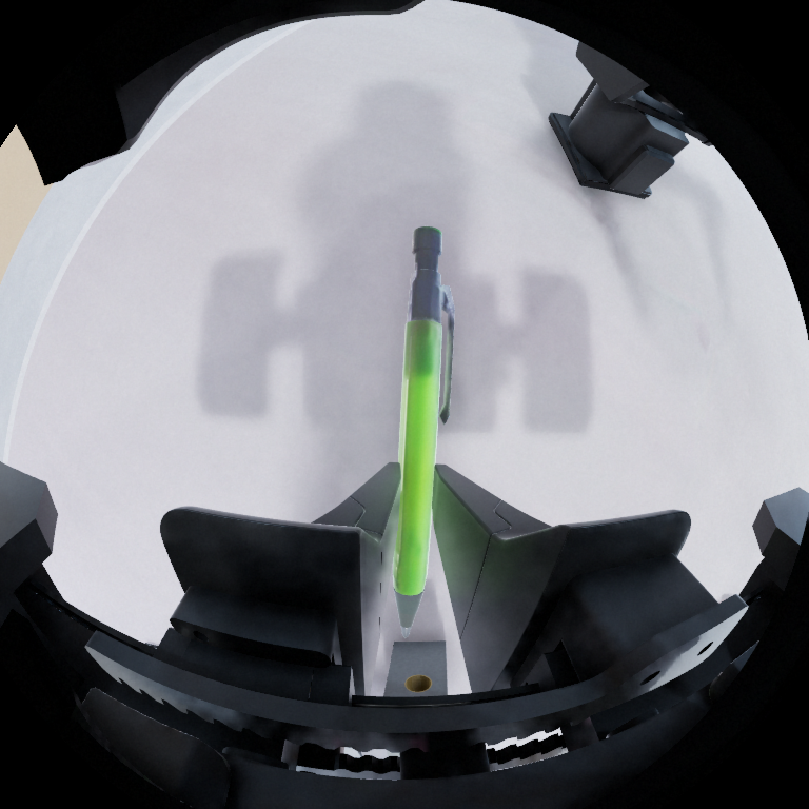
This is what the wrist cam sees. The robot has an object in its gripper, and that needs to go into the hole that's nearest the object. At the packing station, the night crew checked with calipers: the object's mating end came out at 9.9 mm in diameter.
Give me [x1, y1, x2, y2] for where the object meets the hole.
[340, 580, 490, 730]
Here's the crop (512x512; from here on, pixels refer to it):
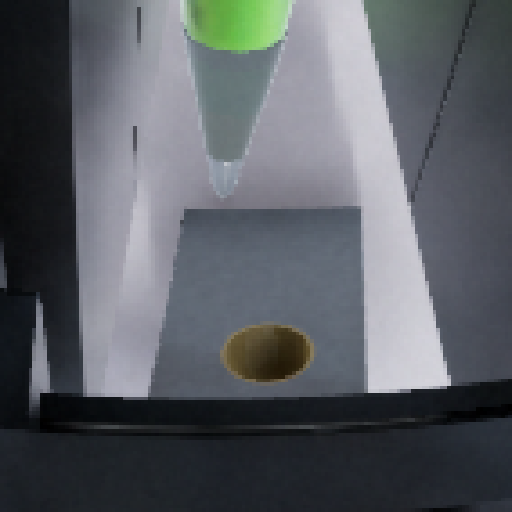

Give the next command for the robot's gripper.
Tilt the object's rear end 6° to the left and 2° further from the camera, pivoting on its leading end. Move the object 4.0 mm to the right and 2.0 mm nearer to the camera. Then push it straight in.

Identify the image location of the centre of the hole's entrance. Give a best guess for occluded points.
(267, 352)

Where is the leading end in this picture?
(222, 200)

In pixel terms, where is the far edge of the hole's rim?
(264, 325)

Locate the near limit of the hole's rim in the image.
(270, 381)

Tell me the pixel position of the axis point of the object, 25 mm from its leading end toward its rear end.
(234, 33)

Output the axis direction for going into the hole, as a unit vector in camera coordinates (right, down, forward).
[0.06, 1.00, -0.03]

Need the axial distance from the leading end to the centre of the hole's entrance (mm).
26.6 mm

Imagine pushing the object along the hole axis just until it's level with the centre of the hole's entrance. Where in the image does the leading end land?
(235, 344)
